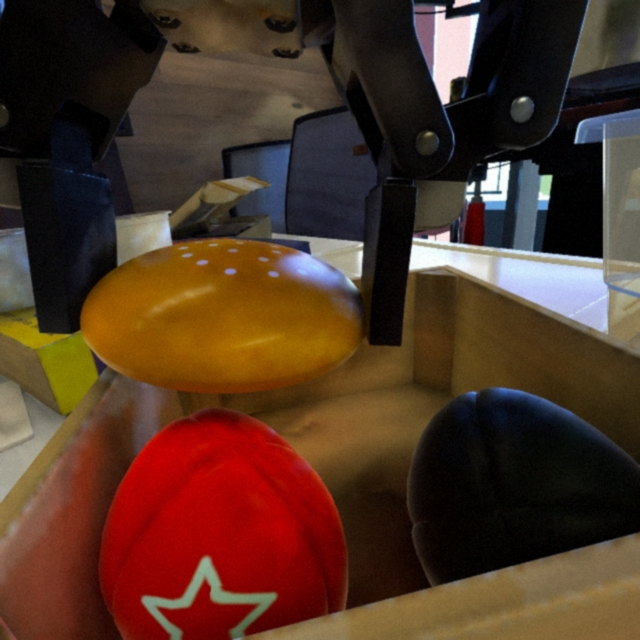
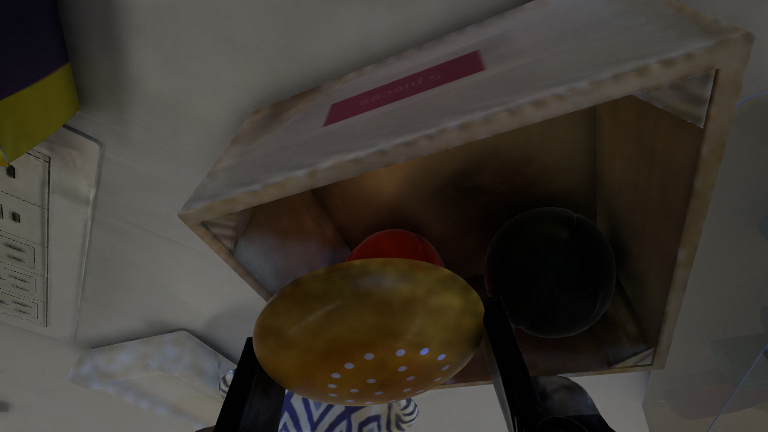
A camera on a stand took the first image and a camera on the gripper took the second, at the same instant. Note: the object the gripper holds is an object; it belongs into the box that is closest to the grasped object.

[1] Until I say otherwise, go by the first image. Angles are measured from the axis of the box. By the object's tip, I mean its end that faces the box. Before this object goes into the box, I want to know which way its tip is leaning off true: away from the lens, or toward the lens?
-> Away from the lens

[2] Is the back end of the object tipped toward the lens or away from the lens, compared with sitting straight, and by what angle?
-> Toward the lens, 4°

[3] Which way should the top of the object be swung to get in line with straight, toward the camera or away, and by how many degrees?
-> Away from the camera, 4°

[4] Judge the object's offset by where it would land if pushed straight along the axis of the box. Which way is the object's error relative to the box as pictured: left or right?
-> Left

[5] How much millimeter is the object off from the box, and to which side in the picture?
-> 29 mm to the left

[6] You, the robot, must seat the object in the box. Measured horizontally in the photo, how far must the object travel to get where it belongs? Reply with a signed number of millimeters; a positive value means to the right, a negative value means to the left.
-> +29 mm

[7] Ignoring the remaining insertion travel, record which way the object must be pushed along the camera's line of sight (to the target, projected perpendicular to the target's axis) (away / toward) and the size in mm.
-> Toward, 8 mm

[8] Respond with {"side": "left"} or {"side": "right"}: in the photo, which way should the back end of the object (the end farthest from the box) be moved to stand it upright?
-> {"side": "left"}

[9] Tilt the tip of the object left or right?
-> Right

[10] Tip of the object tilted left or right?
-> Left
